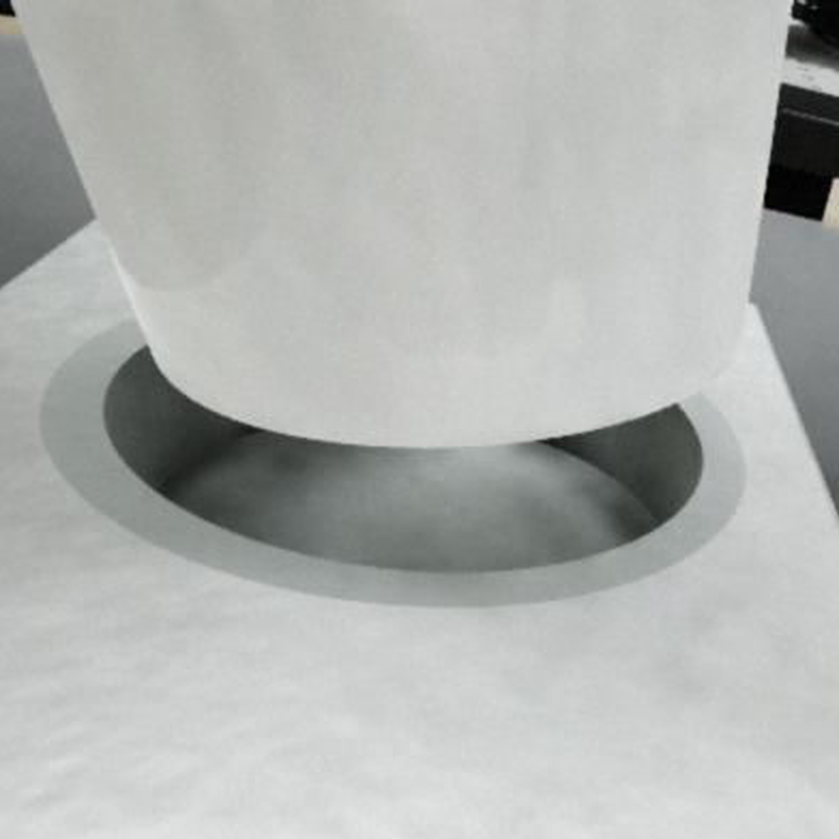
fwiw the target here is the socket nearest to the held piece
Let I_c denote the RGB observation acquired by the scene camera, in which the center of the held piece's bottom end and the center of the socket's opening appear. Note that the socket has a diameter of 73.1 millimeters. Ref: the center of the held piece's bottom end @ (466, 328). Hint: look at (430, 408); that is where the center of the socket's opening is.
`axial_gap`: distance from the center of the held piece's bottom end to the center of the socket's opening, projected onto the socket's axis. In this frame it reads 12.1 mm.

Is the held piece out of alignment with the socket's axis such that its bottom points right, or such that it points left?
right
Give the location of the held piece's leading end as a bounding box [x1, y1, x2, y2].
[156, 250, 740, 452]
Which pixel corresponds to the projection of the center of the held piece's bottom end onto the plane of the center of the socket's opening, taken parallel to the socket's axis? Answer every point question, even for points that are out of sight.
(460, 416)
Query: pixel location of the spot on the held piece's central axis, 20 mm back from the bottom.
(447, 152)
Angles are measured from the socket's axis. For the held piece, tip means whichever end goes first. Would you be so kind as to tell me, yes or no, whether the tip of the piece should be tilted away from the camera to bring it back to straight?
Yes
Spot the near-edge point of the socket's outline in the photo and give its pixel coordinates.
(417, 571)
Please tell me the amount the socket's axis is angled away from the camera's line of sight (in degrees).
63.3°
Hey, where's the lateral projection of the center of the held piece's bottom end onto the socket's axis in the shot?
(434, 320)
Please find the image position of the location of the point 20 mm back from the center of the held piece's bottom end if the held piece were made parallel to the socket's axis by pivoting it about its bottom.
(476, 157)
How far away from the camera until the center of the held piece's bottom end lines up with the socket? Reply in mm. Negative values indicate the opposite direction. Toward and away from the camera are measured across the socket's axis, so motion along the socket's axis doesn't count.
1.3
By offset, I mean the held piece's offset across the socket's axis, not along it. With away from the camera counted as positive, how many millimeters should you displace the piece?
1.3 mm
